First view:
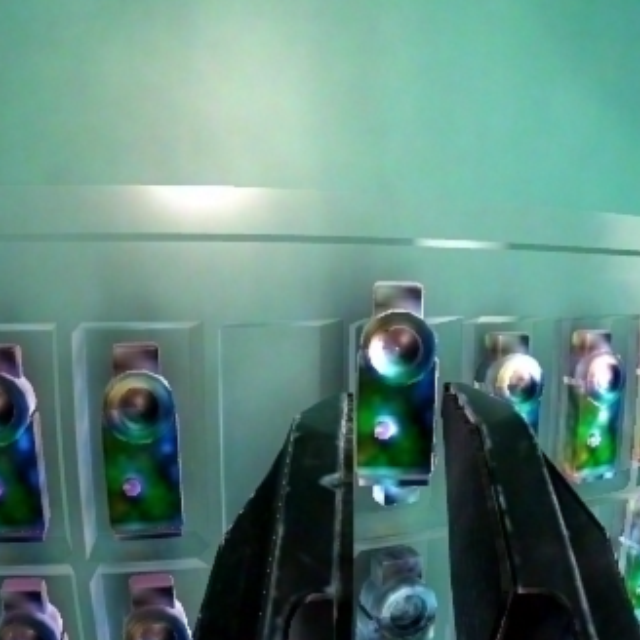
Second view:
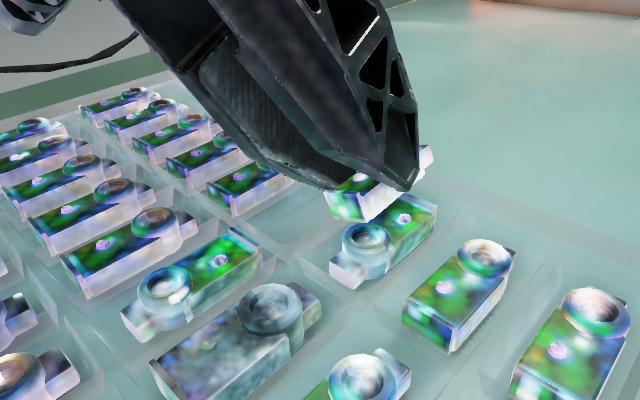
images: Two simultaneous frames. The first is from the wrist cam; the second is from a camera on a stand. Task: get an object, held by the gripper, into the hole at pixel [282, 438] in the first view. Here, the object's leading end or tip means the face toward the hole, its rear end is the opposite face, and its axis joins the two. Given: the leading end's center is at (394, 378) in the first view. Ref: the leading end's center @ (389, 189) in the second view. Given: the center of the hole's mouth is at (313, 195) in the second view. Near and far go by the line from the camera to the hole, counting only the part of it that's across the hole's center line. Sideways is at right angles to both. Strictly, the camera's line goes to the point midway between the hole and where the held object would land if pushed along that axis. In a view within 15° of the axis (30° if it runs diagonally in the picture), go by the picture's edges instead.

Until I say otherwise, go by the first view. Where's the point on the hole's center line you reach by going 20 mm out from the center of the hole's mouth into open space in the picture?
(317, 471)

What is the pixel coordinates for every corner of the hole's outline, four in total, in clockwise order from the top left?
(218, 320), (343, 318), (340, 541), (223, 553)

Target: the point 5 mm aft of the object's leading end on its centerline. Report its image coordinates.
(396, 384)

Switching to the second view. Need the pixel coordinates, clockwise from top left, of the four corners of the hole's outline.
(232, 213), (334, 156), (388, 178), (286, 247)

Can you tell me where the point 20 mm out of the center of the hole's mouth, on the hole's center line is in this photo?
(309, 131)

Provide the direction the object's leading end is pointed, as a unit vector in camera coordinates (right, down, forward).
[0.35, 0.87, 0.36]

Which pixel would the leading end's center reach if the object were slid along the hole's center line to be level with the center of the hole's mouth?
(388, 203)

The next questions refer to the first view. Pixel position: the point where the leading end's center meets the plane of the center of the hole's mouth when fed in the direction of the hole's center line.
(384, 374)

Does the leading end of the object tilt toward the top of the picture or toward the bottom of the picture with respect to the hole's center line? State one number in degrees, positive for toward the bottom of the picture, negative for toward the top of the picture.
-14

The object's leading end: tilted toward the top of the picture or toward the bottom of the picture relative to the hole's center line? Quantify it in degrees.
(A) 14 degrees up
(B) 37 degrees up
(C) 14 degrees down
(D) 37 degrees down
A

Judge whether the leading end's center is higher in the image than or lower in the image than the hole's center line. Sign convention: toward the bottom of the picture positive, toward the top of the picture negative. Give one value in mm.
-18.4

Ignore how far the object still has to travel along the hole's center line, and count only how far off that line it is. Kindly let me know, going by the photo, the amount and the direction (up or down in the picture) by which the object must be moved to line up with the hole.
Down, 18.4 mm

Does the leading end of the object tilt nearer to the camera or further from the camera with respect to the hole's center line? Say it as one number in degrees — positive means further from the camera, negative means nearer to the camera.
16

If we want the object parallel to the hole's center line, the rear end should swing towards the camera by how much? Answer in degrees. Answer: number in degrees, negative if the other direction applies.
-16

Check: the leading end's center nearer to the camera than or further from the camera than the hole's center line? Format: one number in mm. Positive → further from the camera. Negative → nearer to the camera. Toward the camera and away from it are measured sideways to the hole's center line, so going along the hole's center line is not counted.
10.7

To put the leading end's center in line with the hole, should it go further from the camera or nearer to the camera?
Nearer
